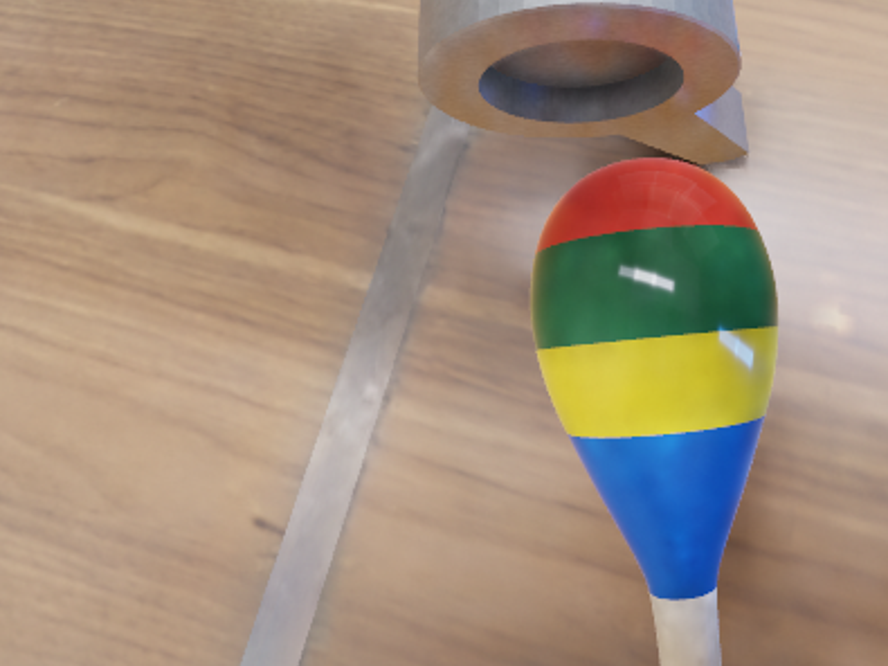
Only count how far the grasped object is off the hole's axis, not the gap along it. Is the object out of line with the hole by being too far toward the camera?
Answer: No

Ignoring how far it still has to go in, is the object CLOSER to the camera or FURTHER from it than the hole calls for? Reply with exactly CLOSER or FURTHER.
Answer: FURTHER

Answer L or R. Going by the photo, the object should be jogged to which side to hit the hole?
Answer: L

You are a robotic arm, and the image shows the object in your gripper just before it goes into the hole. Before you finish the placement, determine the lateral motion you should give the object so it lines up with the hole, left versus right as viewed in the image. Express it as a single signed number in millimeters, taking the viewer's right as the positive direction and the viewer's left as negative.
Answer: -12.6 mm

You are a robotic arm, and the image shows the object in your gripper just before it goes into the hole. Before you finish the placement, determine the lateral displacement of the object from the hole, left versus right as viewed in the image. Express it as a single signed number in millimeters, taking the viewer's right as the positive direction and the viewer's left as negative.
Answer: +12.6 mm
